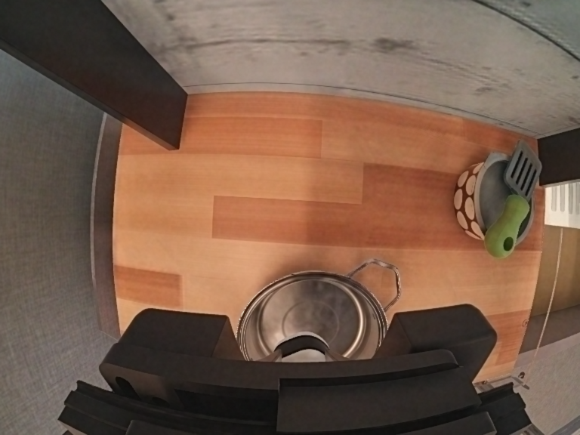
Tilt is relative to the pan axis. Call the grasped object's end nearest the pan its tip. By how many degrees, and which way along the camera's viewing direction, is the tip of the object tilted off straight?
3° away from the camera

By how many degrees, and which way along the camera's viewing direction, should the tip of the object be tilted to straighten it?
3° toward the camera

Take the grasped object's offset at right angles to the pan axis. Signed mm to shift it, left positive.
-8.0 mm

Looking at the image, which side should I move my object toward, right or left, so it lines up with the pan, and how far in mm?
Right, 8.0 mm

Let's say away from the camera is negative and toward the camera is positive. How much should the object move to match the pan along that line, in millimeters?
+4.8 mm

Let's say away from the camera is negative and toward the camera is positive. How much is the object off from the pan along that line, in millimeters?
-4.8 mm
